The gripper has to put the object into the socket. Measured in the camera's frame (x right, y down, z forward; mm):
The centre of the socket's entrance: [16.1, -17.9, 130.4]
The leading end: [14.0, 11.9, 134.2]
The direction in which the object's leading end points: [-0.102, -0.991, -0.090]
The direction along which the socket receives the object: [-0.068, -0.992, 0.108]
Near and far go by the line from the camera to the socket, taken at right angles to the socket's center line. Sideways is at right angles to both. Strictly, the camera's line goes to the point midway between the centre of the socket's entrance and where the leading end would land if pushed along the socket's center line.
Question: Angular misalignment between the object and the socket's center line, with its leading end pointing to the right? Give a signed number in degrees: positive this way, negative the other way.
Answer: -0.6

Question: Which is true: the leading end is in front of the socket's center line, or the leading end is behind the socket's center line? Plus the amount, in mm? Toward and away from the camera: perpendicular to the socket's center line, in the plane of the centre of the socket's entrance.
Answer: behind, 6 mm

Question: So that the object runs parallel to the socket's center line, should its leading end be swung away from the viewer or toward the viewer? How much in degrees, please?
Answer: away, 11.5°

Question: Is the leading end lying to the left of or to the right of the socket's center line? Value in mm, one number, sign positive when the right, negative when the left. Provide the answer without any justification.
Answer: -5
